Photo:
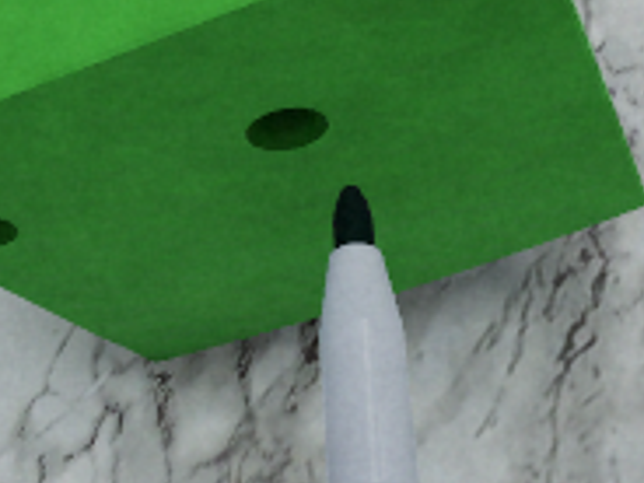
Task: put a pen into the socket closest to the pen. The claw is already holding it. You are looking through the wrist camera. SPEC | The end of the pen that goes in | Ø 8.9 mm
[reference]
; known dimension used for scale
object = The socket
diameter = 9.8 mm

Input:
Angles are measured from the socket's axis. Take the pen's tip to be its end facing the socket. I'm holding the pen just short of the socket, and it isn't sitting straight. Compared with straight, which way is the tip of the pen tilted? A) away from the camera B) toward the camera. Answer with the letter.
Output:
A
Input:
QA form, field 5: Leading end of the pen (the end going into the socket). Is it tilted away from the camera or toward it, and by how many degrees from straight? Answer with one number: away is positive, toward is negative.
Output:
4°
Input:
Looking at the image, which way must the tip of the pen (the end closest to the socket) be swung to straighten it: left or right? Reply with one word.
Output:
left
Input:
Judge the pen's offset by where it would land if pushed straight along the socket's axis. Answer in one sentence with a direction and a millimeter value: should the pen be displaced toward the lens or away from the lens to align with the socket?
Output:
It should be displaced 1 mm away from the lens.
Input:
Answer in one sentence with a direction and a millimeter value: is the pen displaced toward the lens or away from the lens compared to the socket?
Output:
It is displaced 1 mm toward the lens.
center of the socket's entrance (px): (287, 130)
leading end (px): (350, 185)
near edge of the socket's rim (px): (282, 109)
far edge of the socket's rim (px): (291, 149)
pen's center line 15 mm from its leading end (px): (359, 306)
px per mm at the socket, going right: 8.6
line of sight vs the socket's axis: 60 degrees
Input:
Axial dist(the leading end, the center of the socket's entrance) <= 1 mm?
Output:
no
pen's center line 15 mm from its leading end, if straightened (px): (376, 308)
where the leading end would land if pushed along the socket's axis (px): (335, 115)
